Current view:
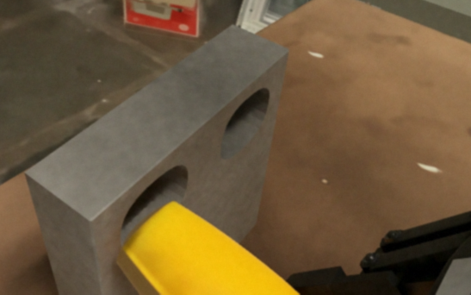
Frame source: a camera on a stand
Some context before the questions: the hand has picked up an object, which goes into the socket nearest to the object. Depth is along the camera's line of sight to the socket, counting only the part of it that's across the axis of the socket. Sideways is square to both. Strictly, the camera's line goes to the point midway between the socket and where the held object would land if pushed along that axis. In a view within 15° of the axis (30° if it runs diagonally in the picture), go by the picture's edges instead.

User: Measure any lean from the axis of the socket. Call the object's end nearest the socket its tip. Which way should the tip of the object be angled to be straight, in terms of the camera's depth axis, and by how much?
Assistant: Away from the camera, 11°
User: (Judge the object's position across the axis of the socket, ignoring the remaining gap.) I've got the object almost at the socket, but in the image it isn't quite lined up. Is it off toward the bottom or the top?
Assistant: bottom
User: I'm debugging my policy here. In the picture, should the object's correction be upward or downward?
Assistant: Upward
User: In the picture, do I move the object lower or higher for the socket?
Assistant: Move it higher in the picture.
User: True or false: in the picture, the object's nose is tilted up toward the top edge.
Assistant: True
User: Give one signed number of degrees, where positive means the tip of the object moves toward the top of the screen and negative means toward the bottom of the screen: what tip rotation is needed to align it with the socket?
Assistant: -7
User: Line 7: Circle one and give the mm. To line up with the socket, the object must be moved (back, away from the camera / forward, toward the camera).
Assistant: Back, away from the camera, 8 mm
